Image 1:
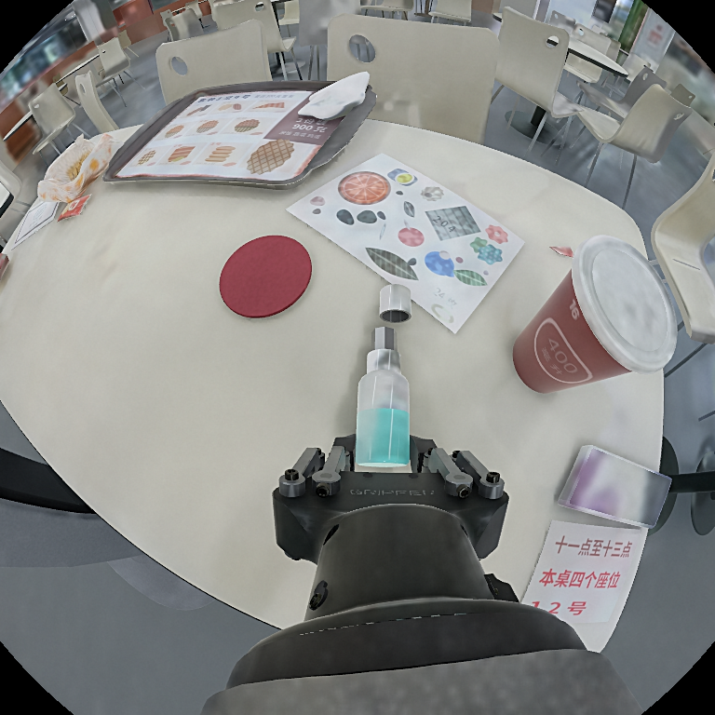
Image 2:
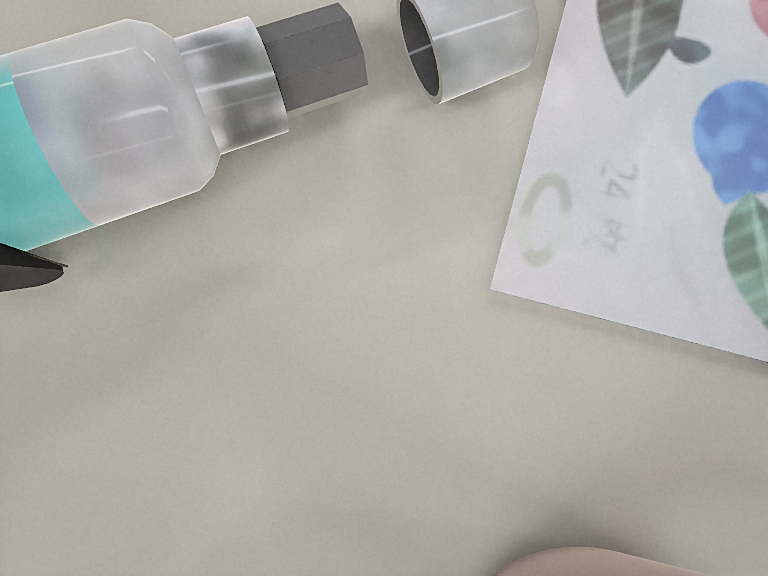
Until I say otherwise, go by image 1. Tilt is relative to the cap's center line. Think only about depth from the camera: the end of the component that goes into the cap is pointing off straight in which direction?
Away from the camera

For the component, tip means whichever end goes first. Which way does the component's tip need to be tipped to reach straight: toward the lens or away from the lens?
Toward the lens, by 7°.

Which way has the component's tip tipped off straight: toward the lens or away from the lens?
Away from the lens, by 7°.

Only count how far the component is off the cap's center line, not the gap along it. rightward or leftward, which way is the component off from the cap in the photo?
leftward

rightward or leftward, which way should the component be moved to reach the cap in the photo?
rightward

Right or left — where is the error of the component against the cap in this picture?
Left

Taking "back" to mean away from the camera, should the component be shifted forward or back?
forward
